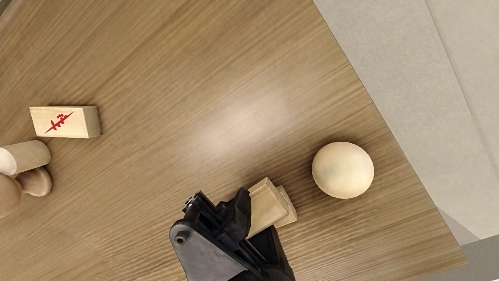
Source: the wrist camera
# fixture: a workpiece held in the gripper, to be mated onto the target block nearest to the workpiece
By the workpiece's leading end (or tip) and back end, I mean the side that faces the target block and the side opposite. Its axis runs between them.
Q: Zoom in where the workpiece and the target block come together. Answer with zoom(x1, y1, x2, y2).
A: zoom(170, 81, 370, 281)
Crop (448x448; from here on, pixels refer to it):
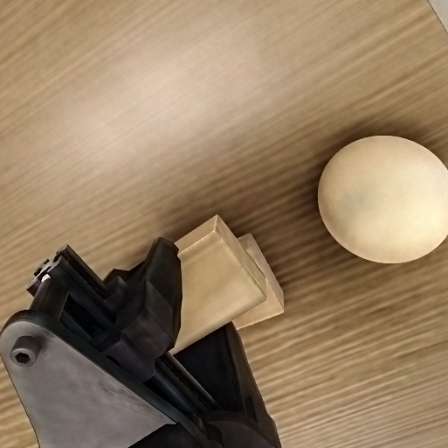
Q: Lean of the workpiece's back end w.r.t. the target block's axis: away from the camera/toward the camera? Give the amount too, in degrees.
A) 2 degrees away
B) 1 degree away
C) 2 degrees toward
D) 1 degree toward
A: C
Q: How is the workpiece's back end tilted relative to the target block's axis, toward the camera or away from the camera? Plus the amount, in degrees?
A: Toward, 2 degrees
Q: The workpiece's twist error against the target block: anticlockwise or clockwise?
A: The twist error is anticlockwise.
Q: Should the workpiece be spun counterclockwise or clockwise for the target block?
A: Clockwise
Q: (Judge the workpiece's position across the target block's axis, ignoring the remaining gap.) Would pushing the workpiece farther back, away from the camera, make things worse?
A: No
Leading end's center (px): (177, 286)
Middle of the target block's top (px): (166, 320)
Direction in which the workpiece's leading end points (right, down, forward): [0.15, -0.21, 0.97]
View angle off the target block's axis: 39 degrees
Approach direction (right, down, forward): [0.18, -0.24, 0.95]
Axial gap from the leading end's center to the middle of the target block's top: 9 mm
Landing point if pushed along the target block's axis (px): (181, 274)
